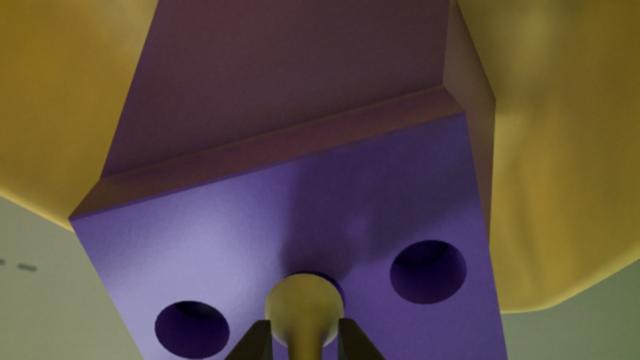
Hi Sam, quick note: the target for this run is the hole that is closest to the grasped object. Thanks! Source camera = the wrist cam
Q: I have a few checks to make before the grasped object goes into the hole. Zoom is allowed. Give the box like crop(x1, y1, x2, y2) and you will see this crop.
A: crop(220, 170, 410, 360)
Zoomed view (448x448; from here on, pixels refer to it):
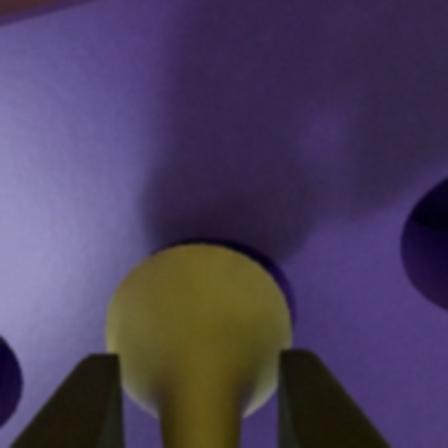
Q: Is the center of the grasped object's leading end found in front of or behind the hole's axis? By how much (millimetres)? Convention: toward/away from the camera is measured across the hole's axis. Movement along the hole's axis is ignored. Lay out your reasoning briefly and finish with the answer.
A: Leading end at (198, 320), hole at (207, 312)
Gap along the axis ≈ 8.6 mm
Pushed straight in, it lands at (198, 267)
Its miss has a component of 45.2 px toward the viewer
Scale that way ≈ 8.03 px/mm
Offset = 45.2 / 8.03 = 5.6 mm
Final answer: in front, 5.6 mm
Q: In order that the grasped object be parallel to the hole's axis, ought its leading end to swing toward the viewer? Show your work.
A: Leading end at (198, 320)
10 mm back along its center line: (198, 388)
If it were straight, that would be at (198, 392)
The difference has a component of 4.1 px toward the viewer
At about 8.95 px/mm, that's 4.1 / 8.95 = 0.5 mm
Its tail end leans asin(0.5 / 10) = 3° that way, so its leading end points away from the viewer
Final answer: yes
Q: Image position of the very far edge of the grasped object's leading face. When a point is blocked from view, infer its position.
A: (199, 396)
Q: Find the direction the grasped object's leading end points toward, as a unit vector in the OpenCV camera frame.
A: [-0.02, -0.38, 0.93]
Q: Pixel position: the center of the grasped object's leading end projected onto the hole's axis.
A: (208, 367)
